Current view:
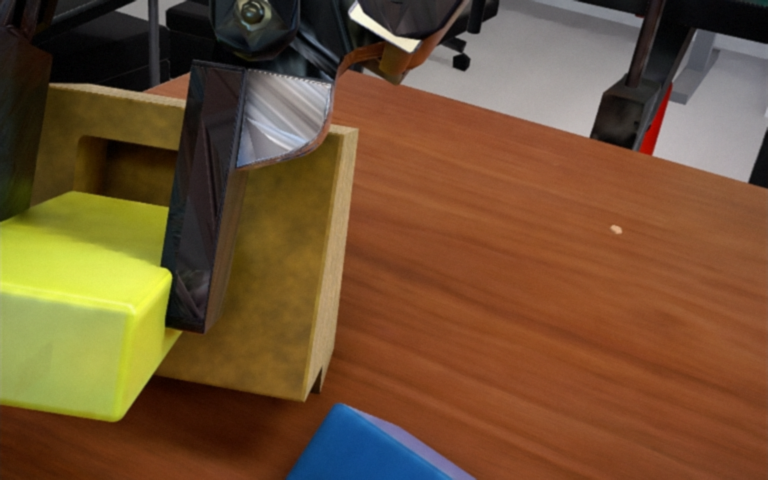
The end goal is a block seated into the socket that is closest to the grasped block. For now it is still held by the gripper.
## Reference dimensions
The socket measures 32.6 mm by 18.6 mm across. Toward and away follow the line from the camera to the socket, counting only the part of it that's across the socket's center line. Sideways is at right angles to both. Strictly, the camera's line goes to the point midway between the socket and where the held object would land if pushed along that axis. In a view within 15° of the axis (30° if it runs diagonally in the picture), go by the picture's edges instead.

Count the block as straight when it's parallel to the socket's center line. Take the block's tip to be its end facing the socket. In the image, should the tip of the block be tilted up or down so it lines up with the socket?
down
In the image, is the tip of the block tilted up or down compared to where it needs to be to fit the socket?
up
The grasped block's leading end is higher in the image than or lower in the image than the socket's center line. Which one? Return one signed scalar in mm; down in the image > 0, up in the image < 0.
6.7
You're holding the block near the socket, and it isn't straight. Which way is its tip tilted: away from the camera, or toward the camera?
away
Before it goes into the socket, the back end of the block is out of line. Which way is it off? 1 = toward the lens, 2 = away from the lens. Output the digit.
1
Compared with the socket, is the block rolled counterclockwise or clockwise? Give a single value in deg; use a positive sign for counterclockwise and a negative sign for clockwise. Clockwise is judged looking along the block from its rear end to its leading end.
-1
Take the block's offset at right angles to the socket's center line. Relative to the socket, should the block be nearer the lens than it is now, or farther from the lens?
Nearer
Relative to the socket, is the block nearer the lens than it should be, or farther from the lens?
Farther
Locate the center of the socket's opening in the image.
[155, 196]
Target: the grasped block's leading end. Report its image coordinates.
[141, 241]
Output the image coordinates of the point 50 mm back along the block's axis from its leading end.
[35, 323]
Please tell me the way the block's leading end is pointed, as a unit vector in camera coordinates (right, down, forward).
[-0.01, -0.21, 0.98]
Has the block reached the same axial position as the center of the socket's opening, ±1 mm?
No
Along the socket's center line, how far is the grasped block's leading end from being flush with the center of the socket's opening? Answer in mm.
4.7 mm
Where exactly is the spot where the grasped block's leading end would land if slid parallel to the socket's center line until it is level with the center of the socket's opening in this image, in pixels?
[150, 237]
